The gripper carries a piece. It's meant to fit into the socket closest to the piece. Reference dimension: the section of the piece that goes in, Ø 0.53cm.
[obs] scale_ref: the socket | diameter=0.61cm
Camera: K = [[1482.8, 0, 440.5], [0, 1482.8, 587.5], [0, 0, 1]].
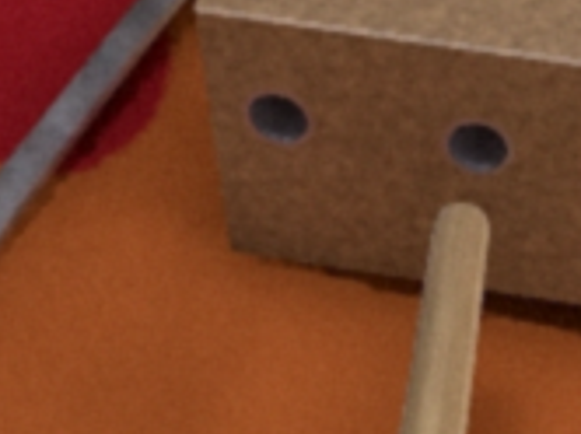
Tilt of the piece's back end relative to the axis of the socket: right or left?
right
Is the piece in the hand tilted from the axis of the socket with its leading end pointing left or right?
left
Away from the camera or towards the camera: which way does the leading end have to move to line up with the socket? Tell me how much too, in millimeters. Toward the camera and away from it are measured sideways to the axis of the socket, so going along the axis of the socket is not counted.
5 mm away
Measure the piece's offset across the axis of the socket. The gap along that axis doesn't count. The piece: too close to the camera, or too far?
Too close
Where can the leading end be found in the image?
[463, 218]
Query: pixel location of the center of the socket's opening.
[477, 147]
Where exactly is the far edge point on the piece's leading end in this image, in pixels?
[458, 238]
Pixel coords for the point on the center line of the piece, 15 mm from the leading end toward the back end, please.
[446, 340]
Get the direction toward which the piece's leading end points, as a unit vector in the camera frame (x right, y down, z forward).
[0.11, -0.85, 0.52]
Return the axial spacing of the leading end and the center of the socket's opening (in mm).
14
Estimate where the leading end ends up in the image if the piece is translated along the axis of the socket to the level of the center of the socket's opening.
[488, 113]
